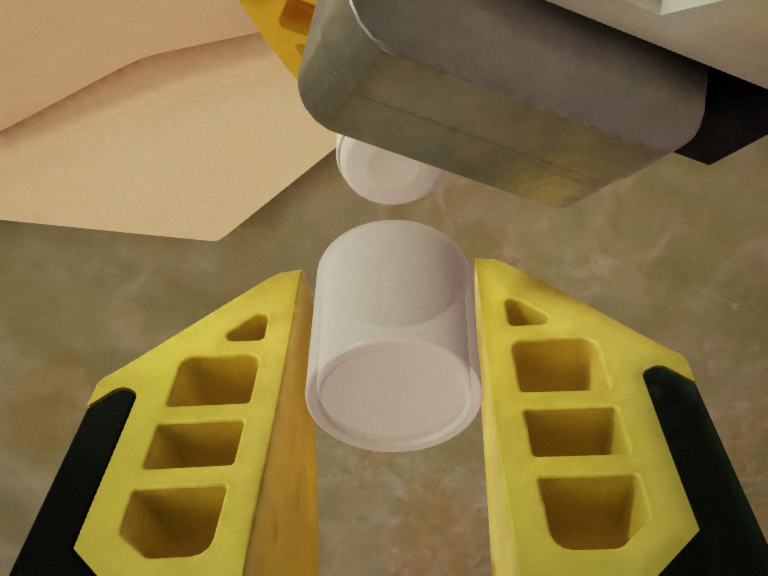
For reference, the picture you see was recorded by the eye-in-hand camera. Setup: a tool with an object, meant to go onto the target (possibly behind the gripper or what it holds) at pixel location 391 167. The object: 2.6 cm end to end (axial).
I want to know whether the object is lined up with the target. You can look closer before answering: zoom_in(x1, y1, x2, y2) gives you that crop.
zoom_in(190, 20, 630, 460)
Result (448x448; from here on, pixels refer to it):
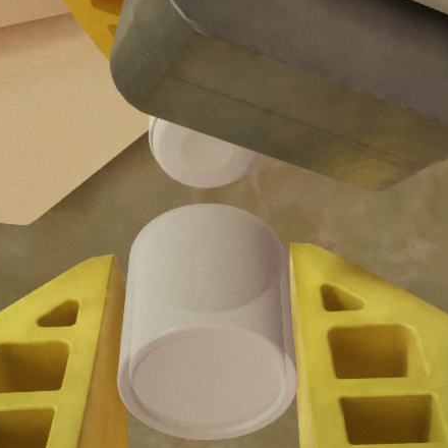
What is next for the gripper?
Move the object 1.6 mm to the far side. Then slide it straight on.
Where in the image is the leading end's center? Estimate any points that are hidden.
(207, 262)
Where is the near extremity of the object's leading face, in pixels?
(207, 201)
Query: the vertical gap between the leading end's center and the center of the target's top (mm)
33.7 mm
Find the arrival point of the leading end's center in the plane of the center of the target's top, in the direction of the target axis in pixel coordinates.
(207, 142)
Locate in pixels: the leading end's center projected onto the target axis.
(204, 269)
